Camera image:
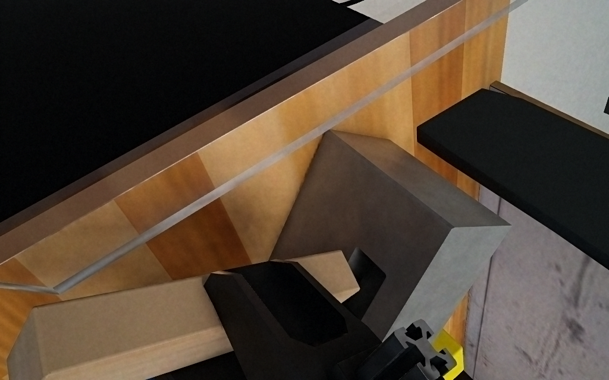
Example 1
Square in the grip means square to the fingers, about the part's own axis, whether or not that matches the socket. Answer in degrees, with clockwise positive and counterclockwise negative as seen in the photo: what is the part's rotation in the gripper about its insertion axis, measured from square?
+10.7°

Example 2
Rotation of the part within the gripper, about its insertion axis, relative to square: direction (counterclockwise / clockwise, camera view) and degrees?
clockwise, 10.7°

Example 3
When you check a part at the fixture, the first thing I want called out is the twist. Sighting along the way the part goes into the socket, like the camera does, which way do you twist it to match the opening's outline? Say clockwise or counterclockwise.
counterclockwise

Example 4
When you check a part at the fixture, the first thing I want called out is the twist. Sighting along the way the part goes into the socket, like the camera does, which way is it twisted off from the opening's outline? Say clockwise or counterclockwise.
clockwise

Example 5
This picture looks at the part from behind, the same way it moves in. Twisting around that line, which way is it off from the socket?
Clockwise.

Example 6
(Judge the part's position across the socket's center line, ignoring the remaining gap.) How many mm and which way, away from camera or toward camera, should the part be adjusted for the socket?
3 mm toward the camera.

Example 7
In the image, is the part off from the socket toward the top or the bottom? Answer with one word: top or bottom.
top

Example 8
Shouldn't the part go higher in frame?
No

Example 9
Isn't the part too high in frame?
Yes

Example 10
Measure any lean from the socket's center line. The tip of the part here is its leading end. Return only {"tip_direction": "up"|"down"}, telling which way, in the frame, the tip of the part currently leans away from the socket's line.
{"tip_direction": "up"}

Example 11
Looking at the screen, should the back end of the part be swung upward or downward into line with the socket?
upward

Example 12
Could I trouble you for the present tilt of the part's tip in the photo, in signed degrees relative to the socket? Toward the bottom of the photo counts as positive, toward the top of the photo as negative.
-2.3°
